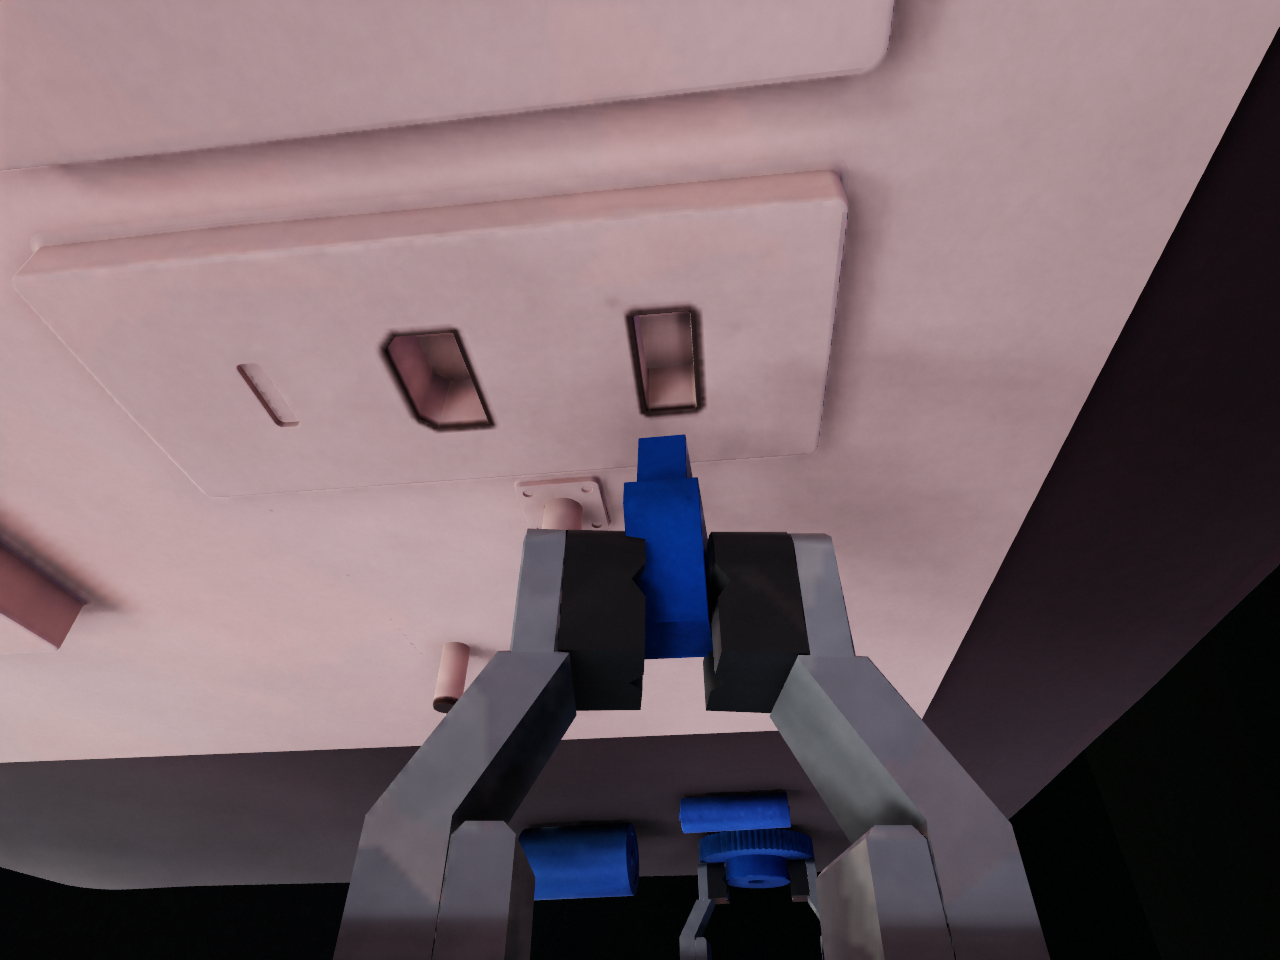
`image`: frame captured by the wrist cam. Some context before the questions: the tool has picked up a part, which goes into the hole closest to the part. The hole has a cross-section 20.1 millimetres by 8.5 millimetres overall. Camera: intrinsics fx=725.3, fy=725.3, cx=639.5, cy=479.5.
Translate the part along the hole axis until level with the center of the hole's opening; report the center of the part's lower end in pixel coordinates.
(666, 379)
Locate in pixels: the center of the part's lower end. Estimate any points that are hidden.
(670, 477)
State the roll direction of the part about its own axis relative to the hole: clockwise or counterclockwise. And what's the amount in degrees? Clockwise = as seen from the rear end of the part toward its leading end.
Counterclockwise, 3°
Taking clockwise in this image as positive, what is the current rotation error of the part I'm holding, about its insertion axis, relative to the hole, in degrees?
-3°
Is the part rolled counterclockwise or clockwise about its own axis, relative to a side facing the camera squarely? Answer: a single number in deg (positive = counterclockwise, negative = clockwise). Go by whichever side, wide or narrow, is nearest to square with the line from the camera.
6
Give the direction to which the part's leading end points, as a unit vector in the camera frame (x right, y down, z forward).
[0.01, -0.77, 0.64]
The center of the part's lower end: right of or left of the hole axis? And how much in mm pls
Left, 0.2 mm
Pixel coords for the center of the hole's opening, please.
(666, 365)
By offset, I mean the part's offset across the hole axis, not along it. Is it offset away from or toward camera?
Away
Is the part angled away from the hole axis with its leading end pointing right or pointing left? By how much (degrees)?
Right, 1°
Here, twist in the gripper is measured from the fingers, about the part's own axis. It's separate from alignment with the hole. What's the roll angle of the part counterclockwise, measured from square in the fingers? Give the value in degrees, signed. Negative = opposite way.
11
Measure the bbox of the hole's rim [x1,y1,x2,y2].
[632, 311, 697, 412]
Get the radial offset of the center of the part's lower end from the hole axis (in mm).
3.0 mm
